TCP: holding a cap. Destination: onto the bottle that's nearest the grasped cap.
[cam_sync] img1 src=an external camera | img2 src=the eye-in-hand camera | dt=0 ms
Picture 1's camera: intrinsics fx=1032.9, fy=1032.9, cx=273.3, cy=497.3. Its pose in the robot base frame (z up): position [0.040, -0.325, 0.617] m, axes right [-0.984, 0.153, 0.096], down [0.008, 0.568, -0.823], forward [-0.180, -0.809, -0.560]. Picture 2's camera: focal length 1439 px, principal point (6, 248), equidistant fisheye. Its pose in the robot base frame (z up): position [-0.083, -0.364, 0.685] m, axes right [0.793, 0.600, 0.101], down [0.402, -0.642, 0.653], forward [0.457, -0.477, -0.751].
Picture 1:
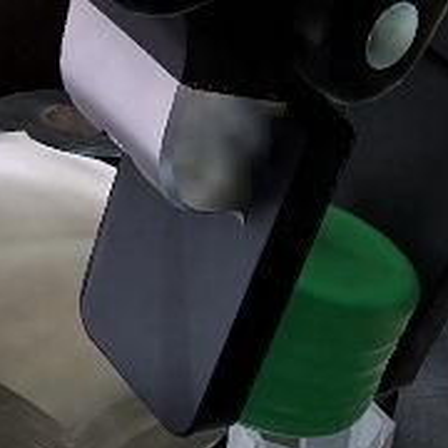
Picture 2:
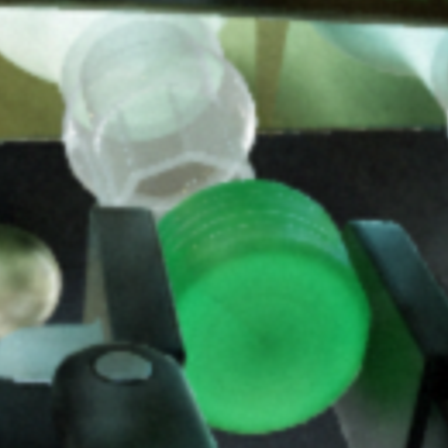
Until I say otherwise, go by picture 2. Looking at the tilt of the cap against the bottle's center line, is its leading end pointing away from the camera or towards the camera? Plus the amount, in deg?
away, 15.5 degrees
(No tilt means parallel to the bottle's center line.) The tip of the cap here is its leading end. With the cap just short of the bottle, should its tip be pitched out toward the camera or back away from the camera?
Out toward the camera
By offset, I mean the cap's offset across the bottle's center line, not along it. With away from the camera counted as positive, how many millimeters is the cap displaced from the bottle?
5 mm
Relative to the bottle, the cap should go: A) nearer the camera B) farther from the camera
A
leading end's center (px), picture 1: (262, 375)
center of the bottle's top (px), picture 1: (312, 418)
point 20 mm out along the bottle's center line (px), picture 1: (333, 262)
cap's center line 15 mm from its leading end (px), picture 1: (308, 266)
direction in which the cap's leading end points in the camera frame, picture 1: [-0.33, 0.71, 0.62]
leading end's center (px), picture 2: (239, 269)
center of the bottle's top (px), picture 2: (187, 216)
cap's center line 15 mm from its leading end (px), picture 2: (259, 331)
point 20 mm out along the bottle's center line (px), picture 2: (222, 331)
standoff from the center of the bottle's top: 6 mm
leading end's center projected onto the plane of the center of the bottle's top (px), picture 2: (228, 237)
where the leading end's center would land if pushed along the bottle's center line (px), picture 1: (258, 419)
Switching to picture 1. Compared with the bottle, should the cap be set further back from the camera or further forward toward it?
Further back
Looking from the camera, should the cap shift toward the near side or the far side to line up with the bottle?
Far side
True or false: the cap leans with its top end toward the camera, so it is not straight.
True
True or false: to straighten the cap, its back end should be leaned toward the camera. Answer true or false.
false
